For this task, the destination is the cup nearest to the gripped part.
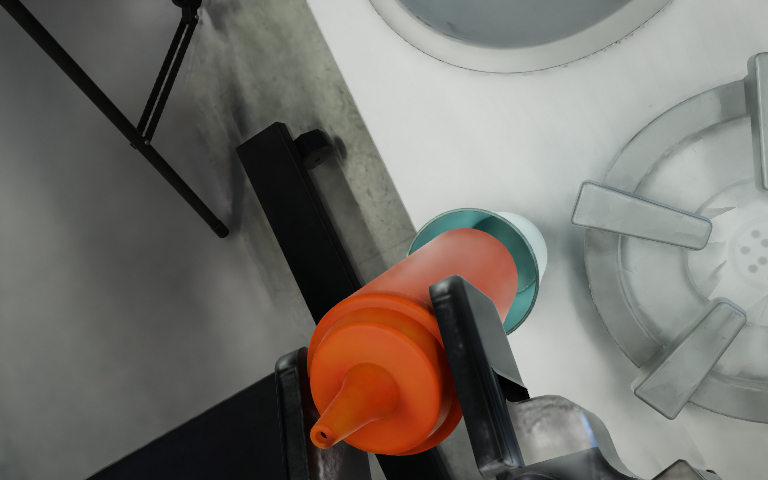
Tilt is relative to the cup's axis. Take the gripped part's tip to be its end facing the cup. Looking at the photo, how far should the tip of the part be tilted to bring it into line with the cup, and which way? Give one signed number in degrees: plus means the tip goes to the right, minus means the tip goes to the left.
1.7°

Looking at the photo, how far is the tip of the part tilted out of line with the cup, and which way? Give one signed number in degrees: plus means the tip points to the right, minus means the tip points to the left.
-1.7°

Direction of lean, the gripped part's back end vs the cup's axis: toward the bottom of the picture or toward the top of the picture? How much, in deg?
down, 5.3 deg
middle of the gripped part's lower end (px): [466, 277]
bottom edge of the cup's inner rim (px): [467, 341]
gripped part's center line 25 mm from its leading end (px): [449, 297]
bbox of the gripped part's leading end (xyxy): [418, 227, 518, 325]
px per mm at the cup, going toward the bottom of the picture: 2.9
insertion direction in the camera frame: [0.36, -0.09, 0.93]
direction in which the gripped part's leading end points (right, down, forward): [0.33, -0.18, 0.93]
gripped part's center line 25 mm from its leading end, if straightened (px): [447, 289]
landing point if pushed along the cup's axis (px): [468, 275]
